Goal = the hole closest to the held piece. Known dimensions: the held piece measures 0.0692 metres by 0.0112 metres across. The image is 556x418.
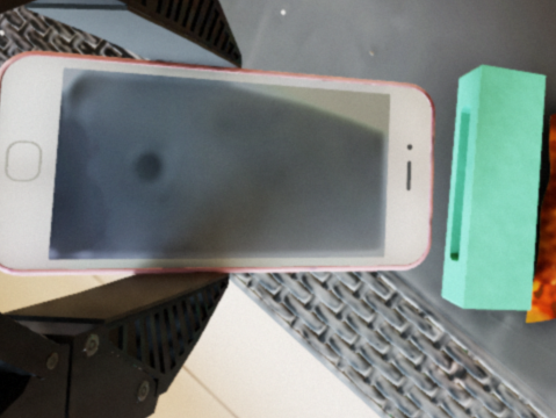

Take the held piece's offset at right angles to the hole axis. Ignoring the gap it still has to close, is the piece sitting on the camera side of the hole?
Yes
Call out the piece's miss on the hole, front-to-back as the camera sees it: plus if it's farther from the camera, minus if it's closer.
-32.4 mm
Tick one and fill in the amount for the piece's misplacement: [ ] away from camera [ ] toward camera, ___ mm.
Toward camera, 32.4 mm
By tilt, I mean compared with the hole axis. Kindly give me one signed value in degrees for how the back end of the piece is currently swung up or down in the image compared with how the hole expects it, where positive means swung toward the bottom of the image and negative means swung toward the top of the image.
+4°
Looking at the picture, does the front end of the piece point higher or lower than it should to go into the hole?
higher
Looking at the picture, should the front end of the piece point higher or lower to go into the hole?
lower
